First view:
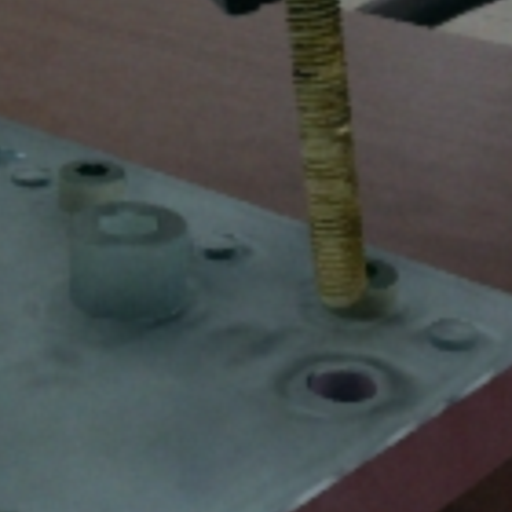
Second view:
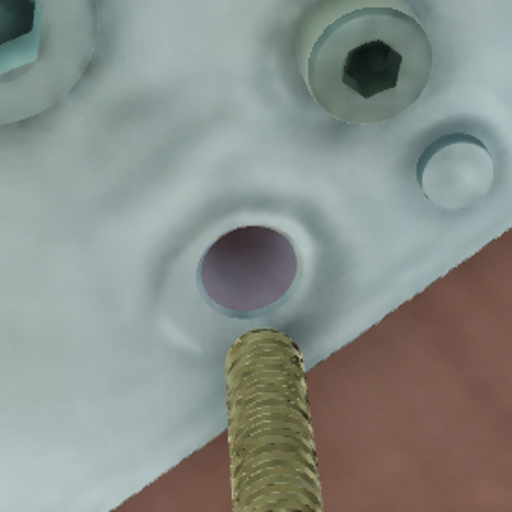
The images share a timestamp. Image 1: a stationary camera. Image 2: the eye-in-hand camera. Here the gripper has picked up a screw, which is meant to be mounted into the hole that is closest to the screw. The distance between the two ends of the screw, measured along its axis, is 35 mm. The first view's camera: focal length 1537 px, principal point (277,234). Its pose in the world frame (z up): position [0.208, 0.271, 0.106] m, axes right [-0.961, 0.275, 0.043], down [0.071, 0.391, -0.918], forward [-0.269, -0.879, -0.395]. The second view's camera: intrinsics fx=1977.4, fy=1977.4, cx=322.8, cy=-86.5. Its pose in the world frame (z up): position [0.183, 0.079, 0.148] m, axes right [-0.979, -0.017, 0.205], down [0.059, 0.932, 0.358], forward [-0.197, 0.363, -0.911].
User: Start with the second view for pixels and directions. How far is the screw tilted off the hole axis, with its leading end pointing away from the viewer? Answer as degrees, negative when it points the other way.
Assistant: 7

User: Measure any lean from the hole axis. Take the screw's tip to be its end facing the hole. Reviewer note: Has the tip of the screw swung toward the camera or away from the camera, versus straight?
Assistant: The tip has swung 7° away from the camera.

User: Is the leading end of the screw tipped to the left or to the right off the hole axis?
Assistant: right

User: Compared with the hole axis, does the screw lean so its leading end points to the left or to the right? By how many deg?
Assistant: right, 6 degrees
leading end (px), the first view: (343,299)
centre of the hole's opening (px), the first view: (344,383)
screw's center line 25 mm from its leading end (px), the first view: (316,36)
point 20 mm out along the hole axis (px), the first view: (357,189)
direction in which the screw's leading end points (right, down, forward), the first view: [0.11, 0.93, 0.34]
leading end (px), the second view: (263,354)
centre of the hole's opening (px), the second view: (250,271)
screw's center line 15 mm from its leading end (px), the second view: (276,487)
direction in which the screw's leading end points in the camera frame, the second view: [-0.07, -0.28, 0.96]
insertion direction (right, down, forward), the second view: [-0.21, -0.36, 0.91]
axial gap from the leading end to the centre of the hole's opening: 9.2 mm
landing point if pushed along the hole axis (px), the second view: (239,277)
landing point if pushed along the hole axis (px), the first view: (337,386)
